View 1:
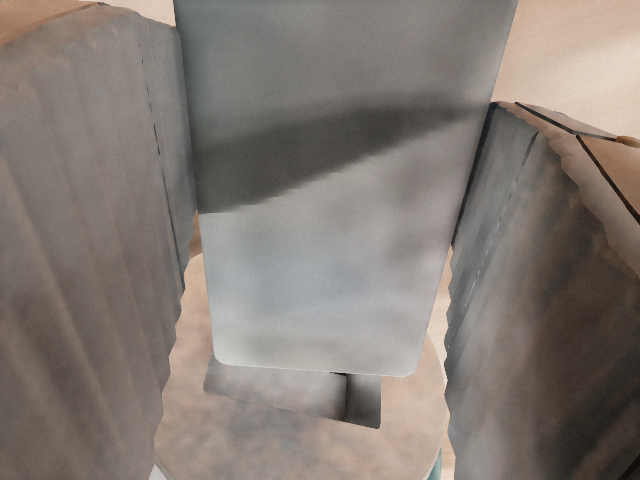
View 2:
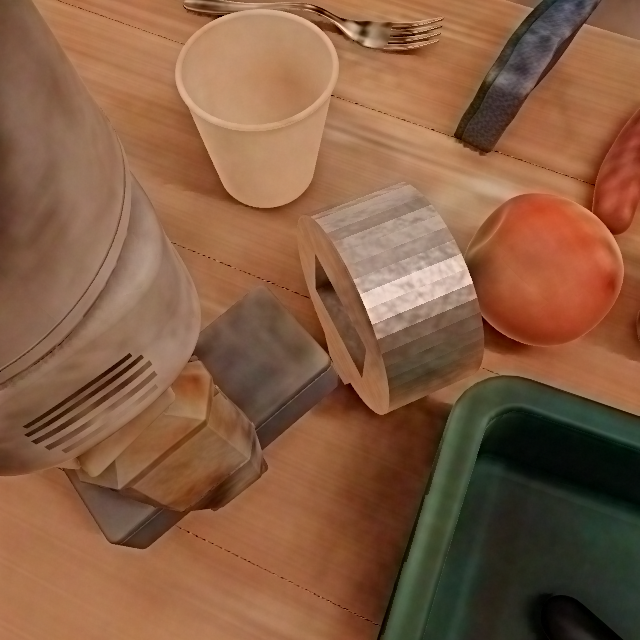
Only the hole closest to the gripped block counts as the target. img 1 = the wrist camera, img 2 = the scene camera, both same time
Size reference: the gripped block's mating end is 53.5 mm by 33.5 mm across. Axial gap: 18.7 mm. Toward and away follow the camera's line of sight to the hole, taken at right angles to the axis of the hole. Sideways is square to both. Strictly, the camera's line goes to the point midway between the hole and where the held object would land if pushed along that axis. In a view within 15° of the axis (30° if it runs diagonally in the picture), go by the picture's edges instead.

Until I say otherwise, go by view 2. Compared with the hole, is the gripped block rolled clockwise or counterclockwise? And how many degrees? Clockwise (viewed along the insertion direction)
1° counterclockwise
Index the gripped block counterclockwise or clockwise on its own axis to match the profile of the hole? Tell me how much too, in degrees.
1° clockwise
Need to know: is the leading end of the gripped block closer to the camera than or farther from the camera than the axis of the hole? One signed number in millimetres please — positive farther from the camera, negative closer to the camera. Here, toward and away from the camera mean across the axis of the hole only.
0
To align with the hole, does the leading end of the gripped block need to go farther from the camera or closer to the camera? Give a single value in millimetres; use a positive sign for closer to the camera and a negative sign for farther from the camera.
0
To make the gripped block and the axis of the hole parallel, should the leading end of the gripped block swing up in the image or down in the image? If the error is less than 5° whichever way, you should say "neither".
Down
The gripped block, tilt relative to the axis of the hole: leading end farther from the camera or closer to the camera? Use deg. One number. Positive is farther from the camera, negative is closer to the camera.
-4
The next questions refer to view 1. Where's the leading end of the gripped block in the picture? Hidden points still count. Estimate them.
[317, 326]
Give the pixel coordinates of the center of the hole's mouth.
[300, 357]
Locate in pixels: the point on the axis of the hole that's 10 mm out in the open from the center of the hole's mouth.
[309, 342]
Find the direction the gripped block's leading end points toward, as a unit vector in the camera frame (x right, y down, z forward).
[-0.06, 0.80, 0.60]
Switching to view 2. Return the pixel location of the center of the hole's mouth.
[338, 316]
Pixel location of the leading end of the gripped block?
[303, 331]
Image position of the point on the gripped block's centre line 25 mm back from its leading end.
[262, 365]
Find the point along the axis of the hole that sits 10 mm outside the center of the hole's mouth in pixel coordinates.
[319, 324]
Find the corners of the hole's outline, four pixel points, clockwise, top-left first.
[314, 252], [366, 348], [362, 378], [315, 289]
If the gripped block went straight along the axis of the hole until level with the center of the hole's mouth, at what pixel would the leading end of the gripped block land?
[338, 317]
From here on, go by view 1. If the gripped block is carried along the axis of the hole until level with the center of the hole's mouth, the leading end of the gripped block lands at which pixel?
[300, 356]
